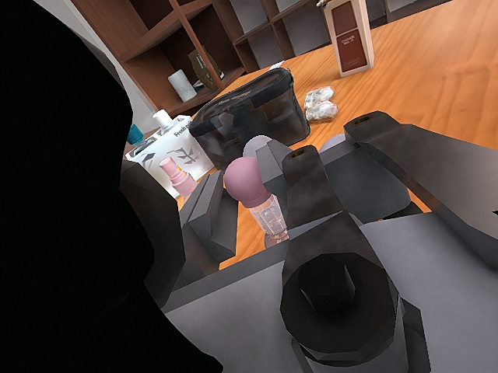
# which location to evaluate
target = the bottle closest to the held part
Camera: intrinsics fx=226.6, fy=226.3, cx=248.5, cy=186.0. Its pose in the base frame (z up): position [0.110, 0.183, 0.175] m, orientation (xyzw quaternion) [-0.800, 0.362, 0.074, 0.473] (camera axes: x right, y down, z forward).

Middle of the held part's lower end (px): (257, 197)
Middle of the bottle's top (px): (261, 201)
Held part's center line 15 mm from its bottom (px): (245, 176)
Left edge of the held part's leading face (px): (243, 205)
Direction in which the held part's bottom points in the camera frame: [0.47, 0.78, 0.42]
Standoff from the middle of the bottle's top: 4.0 mm
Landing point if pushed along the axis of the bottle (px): (260, 201)

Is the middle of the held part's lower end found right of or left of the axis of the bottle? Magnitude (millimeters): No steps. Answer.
0.8 mm left

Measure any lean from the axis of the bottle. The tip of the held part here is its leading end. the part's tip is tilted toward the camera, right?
yes

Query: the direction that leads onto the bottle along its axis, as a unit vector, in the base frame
[0.00, 0.00, -1.00]

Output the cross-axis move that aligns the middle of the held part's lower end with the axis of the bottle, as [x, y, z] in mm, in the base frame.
[0.7, -0.3, 0.0]

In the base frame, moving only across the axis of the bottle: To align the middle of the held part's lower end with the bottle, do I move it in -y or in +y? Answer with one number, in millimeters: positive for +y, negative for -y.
-0.3
